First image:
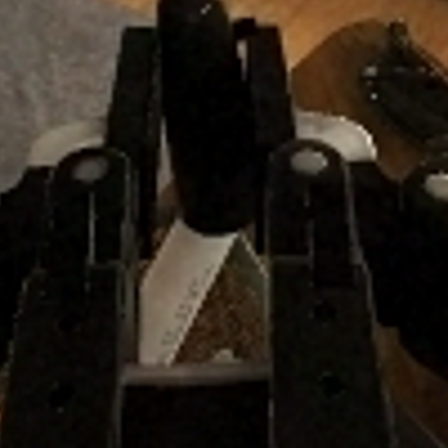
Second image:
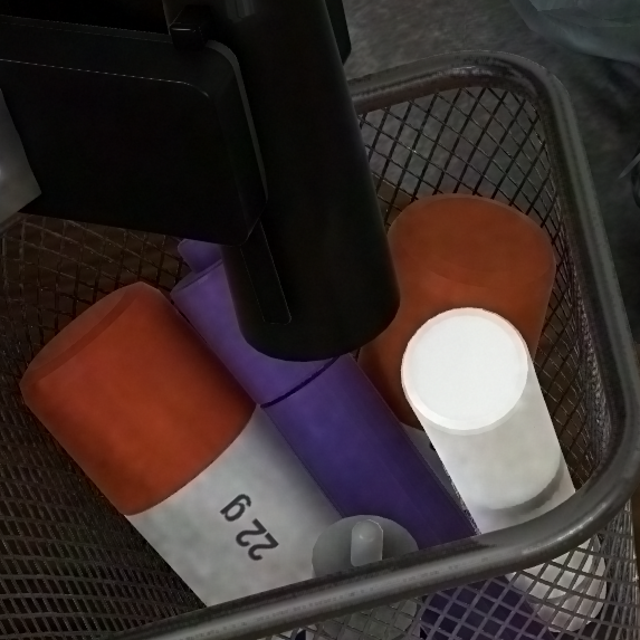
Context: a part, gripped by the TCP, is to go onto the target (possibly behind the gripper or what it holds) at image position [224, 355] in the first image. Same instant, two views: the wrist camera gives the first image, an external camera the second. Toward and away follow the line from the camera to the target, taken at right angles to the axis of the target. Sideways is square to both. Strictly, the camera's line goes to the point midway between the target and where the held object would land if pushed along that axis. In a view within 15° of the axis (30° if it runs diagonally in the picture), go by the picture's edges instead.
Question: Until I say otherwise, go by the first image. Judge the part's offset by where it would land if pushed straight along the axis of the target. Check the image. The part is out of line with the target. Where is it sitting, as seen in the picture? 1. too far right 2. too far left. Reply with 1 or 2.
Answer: 2
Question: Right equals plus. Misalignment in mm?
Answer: -1.2 mm
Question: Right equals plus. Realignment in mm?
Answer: 1.2 mm
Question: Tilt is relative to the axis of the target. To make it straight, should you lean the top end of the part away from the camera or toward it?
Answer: toward
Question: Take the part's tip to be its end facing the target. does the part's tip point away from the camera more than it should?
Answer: no
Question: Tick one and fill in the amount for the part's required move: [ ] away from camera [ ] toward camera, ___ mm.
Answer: Toward camera, 7.9 mm
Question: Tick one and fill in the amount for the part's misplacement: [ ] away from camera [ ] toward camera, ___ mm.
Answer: Away from camera, 7.9 mm
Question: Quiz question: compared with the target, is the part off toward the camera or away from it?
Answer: Away from it
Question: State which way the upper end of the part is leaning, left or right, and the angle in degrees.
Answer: Left, 8 degrees
